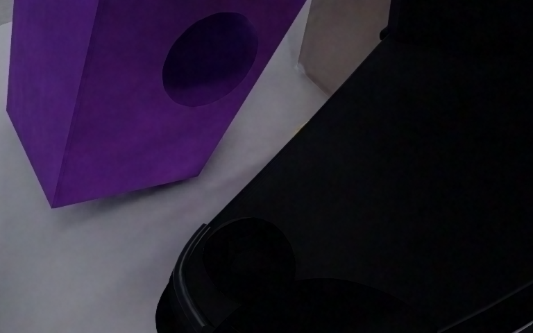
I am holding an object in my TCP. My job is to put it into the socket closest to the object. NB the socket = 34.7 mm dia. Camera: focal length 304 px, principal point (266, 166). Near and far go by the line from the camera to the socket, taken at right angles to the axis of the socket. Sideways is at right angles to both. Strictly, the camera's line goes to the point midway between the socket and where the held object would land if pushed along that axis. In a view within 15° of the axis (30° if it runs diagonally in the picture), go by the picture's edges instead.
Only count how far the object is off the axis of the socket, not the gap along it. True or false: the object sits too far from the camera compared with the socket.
True
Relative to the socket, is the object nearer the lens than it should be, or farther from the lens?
Farther
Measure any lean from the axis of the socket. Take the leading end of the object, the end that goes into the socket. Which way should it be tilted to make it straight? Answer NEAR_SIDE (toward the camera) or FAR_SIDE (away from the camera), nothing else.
NEAR_SIDE
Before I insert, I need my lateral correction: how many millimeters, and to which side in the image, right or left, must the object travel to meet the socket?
6 mm, left
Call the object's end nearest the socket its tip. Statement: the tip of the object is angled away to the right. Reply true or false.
false
